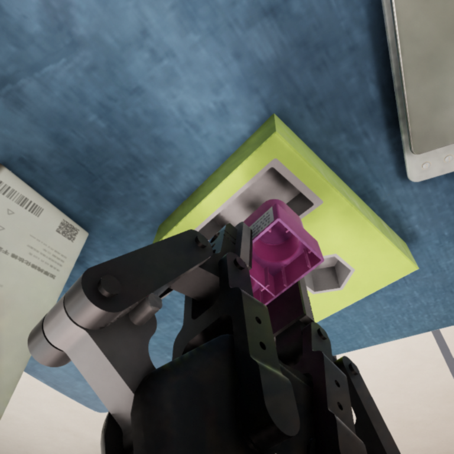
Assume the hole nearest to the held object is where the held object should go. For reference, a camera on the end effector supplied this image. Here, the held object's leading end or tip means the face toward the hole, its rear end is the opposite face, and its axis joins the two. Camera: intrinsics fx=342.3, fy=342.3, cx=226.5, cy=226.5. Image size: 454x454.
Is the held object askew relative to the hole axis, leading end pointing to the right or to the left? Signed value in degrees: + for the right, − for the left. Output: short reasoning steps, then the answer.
Leading end at (253, 242)
30 mm back along its center line: (254, 270)
If it were straight, that would be at (253, 280)
The difference has a component of 0.4 px to the right
At about 1.96 px/mm, that's 0.4 / 1.96 = 0.2 mm
Its rear end leans asin(0.2 / 30) = 0° that way
=> 0

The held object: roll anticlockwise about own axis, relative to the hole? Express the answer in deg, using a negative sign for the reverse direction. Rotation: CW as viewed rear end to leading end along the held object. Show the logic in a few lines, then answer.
Across its leading end, its midline runs from (219, 272) to (291, 209)
Matched to the hole, that would run from (220, 272) to (291, 209)
So it's rolled about 0°
=> 0

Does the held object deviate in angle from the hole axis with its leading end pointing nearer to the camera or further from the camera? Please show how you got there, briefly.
Leading end at (253, 242)
30 mm back along its center line: (254, 270)
If it were straight, that would be at (253, 280)
The difference has a component of 8.7 px nearer to the camera
At about 1.37 px/mm, that's 8.7 / 1.37 = 6.4 mm
Its rear end leans asin(6.4 / 30) = 12° that way, so its leading end points further from the camera
=> further
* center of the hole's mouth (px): (253, 218)
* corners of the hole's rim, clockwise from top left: (197, 232), (272, 166), (314, 204), (238, 261)
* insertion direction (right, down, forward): [0.07, -0.62, 0.79]
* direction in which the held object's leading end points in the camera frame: [0.07, -0.43, 0.90]
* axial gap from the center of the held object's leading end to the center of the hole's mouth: 22.5 mm
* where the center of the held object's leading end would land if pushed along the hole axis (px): (254, 219)
